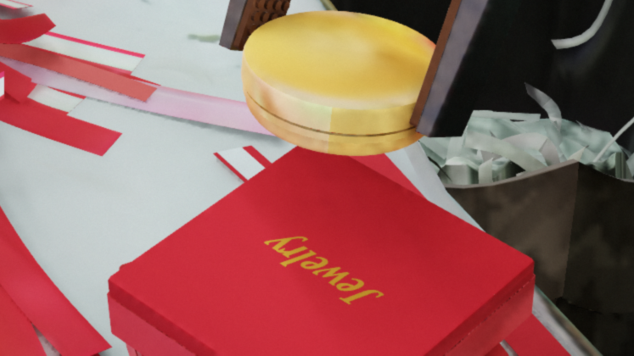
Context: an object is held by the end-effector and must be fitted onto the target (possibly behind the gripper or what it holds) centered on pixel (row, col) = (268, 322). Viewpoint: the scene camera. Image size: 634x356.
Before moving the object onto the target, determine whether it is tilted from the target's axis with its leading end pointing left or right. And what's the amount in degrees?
6° left
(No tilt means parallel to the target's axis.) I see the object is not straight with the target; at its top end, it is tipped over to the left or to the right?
It is tipped to the right.
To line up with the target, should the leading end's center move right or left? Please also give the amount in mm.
5.7 mm left
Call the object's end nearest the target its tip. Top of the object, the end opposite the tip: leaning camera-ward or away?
Away
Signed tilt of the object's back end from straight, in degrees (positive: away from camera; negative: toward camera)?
+8°
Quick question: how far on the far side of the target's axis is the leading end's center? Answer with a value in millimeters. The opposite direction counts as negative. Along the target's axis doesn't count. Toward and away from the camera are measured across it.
28.7
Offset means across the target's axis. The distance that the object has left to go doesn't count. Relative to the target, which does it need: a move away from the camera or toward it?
toward
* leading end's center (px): [340, 106]
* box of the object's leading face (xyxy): [245, 60, 435, 157]
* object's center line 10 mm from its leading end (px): [344, 77]
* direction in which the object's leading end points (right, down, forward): [-0.10, 0.86, 0.50]
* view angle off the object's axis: 60°
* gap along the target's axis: 37.7 mm
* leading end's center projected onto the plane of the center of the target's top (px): [340, 203]
